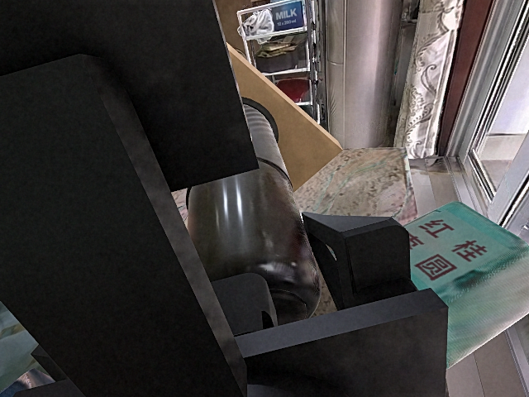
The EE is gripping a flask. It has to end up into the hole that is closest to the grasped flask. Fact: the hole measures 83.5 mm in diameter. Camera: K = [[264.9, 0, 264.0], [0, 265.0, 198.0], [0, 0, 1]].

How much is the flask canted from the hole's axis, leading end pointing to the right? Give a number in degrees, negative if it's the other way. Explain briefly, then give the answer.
Leading end at (233,143)
50 mm back along its center line: (237,170)
If it were straight, that would be at (233,173)
The difference has a component of 3.7 px to the right
At about 1.19 px/mm, that's 3.7 / 1.19 = 3.1 mm
Its rear end leans asin(3.1 / 50) = 4° that way, so its leading end points to the left
Final answer: -4
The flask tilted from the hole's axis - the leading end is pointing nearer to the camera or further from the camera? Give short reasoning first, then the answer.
If it were straight, the flask would be seen about 30° from end-on
It's seen about 27° from end-on
Its rear end leans 30 - 27 = 3° nearer to the camera, so its leading end points further from the camera
Final answer: Further
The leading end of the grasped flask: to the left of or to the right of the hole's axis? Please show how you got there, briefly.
Leading end at (233,143), hole at (235,139)
Gap along the axis ≈ 29.8 mm
Pushed straight in, it lands at (233,128)
Its miss has a component of 1.7 px to the left
Scale that way ≈ 0.93 px/mm
Offset = 1.7 / 0.93 = 1.8 mm
Final answer: Left
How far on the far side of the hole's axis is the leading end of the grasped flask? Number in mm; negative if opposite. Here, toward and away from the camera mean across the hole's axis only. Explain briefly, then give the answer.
Leading end at (233,143), hole at (235,139)
Gap along the axis ≈ 29.8 mm
Pushed straight in, it lands at (233,128)
Its miss has a component of 10.5 px nearer to the camera
Scale that way ≈ 0.83 px/mm
Offset = 10.5 / 0.83 = 12.7 mm
Final answer: -12.7
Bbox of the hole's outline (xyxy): [197, 101, 273, 169]
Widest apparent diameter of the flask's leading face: 81 px
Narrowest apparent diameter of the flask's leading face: 74 px
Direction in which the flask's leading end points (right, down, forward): [-0.15, -0.62, 0.77]
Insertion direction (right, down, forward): [-0.08, -0.67, 0.74]
